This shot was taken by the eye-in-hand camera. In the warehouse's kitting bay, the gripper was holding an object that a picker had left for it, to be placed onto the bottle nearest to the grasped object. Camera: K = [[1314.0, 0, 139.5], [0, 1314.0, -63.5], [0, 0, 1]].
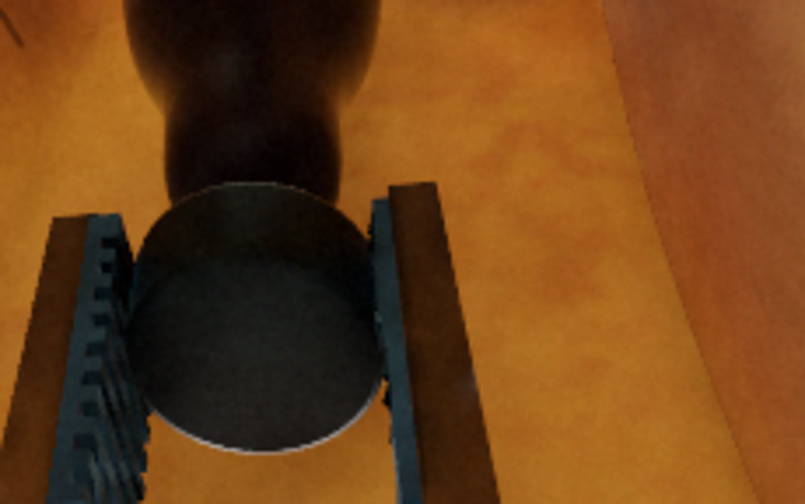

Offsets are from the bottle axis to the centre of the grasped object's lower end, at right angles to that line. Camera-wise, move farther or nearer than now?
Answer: Farther
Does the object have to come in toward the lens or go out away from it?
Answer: out
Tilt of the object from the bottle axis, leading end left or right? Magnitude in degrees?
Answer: 2° right
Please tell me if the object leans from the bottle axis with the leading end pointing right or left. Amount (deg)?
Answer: 2° right
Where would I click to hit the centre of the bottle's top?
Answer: (253, 204)
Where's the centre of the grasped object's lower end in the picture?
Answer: (256, 278)
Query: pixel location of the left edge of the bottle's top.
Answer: (179, 203)
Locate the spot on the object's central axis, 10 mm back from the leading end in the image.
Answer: (254, 333)
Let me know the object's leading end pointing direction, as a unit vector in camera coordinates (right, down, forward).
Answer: [0.10, -0.44, 0.89]
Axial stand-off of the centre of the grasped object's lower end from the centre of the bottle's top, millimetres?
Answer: 21 mm
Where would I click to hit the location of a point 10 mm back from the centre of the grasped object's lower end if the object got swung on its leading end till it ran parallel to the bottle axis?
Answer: (256, 333)
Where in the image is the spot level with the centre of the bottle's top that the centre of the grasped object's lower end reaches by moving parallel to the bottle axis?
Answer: (254, 178)
